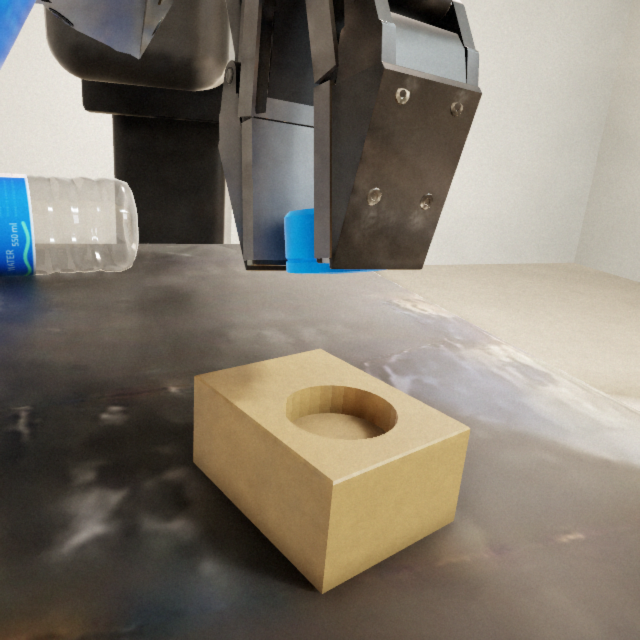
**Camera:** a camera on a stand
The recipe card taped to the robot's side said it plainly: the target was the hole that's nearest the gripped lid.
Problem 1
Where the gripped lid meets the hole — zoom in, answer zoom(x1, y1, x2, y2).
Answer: zoom(190, 200, 500, 510)
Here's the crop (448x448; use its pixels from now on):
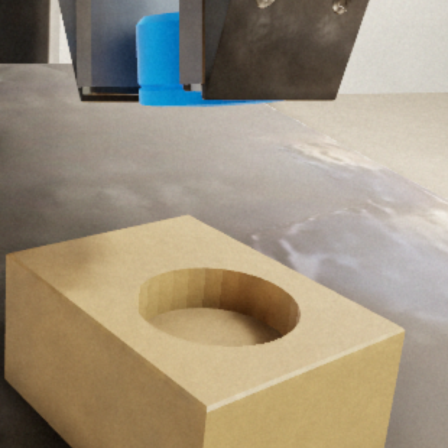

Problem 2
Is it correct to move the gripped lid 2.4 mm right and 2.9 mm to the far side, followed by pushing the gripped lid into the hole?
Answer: No. That move goes the wrong way. Swing the gripped lid's top 8° right and 10° to the near side, pivoting on its leading end. Shift the gripped lid 2.4 mm right and 2.9 mm to the near side. Then push it straight in.

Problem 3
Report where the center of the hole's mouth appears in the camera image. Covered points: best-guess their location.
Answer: (217, 303)

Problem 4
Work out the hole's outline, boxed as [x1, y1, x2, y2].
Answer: [134, 268, 299, 346]

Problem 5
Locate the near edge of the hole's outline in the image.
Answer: (213, 345)

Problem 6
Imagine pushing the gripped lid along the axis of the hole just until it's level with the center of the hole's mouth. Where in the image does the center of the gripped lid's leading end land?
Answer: (205, 295)
